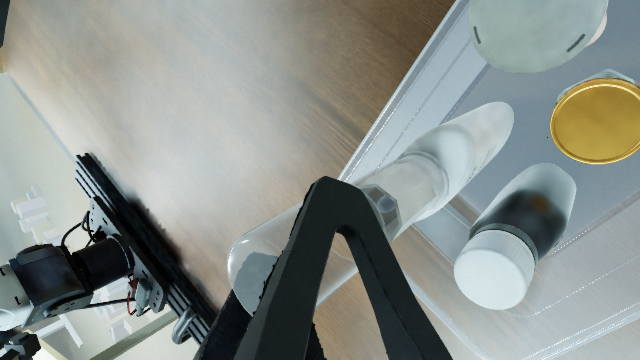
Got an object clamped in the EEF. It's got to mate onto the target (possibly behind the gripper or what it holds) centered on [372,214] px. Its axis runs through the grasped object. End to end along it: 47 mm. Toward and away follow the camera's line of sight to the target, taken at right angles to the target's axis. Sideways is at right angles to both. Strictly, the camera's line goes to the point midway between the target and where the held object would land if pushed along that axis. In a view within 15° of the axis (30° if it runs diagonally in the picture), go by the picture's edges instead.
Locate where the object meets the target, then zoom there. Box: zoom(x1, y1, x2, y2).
zoom(180, 100, 430, 350)
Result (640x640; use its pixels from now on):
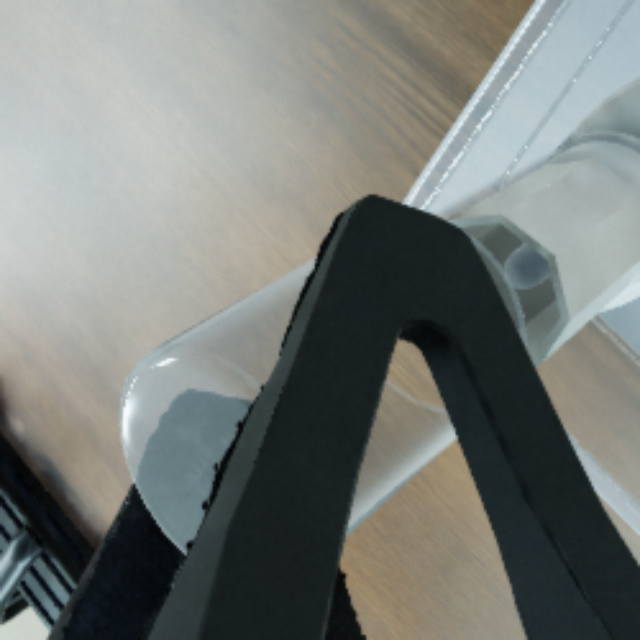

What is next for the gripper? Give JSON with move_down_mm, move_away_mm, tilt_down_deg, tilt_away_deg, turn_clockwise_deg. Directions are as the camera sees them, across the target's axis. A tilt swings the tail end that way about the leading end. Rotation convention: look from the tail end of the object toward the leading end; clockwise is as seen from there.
{"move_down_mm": 2.4, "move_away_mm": -2.9, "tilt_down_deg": -1, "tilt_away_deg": 0, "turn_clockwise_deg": 0}

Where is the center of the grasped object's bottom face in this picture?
(428, 315)

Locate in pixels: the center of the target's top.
(492, 292)

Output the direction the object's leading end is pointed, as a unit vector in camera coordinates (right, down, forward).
[0.58, -0.29, 0.76]

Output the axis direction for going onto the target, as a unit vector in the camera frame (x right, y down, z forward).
[0.60, -0.28, 0.75]

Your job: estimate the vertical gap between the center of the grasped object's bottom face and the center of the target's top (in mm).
12.0 mm

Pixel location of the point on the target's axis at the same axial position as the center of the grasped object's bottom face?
(451, 320)

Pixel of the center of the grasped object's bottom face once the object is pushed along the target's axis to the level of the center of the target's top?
(470, 287)

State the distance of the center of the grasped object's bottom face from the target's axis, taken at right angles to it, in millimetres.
3.8 mm
